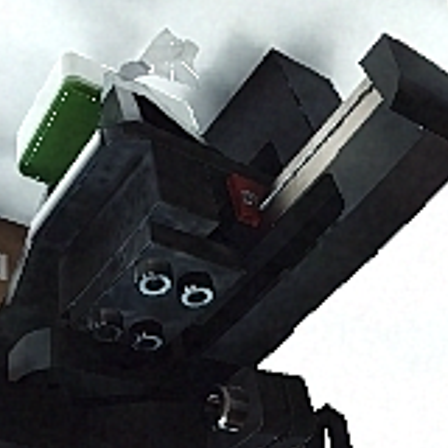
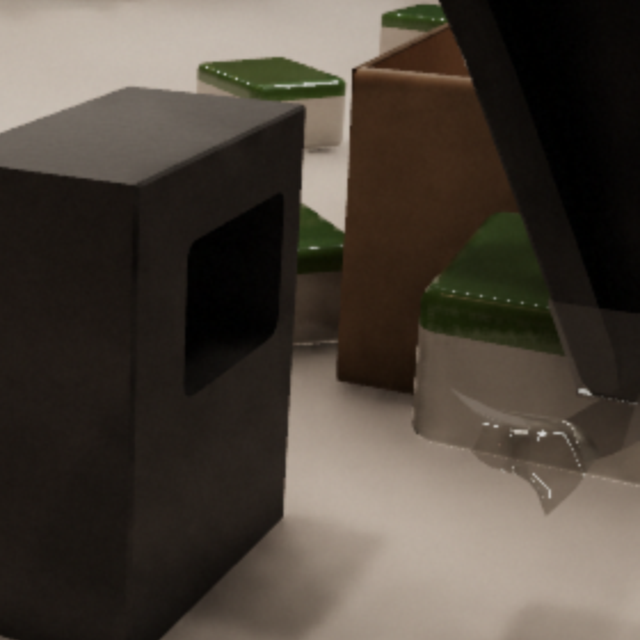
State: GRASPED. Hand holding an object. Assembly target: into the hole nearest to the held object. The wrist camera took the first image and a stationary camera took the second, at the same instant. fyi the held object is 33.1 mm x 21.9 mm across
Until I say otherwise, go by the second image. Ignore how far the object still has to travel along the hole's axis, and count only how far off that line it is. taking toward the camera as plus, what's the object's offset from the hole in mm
+2 mm
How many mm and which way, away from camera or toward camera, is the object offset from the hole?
2 mm toward the camera.
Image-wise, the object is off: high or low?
High
